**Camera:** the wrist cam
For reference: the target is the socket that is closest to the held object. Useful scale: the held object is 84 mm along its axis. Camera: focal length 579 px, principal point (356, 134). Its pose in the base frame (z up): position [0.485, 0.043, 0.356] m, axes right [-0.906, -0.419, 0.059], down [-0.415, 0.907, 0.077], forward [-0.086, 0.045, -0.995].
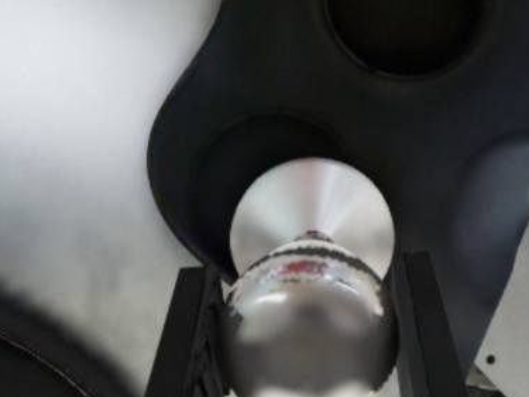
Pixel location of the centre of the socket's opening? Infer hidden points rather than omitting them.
(276, 197)
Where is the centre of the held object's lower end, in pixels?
(313, 236)
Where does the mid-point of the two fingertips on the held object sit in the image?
(309, 300)
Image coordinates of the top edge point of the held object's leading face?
(312, 157)
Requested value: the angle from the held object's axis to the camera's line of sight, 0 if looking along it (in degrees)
18
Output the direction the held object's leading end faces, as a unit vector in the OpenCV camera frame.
[-0.06, -0.15, 0.99]
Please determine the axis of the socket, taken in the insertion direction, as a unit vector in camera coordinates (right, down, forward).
[-0.06, -0.08, 1.00]
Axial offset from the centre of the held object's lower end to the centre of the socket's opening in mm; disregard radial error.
Can't tell exactly when looking along the axis: about 6 to 29 mm. A side view would help.
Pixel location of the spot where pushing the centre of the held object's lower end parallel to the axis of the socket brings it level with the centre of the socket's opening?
(313, 228)
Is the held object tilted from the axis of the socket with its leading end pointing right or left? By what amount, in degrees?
0 deg
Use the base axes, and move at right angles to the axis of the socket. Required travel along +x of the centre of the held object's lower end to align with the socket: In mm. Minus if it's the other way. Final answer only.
17.9
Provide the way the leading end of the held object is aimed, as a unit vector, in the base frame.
[0.03, -0.06, -1.00]
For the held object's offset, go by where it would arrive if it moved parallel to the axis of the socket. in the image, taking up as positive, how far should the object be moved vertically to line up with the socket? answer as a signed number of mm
+12.0 mm
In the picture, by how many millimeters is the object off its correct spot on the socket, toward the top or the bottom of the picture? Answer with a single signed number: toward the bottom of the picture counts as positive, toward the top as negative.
+12.0 mm
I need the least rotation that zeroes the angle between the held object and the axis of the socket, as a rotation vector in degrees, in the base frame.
[4, 2, 0]
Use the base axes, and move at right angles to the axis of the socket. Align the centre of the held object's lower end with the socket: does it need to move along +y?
No
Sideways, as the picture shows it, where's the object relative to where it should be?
Too far right
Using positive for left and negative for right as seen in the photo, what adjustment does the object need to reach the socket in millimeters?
+14.2 mm
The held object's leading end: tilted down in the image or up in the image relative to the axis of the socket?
Up
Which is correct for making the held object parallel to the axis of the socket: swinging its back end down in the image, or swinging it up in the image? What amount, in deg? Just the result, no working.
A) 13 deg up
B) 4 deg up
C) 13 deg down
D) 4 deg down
B
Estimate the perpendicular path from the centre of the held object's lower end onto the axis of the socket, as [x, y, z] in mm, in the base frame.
[17.9, -4.9, 0.0]
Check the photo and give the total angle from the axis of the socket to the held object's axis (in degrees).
4
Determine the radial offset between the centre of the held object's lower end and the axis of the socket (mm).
18.6
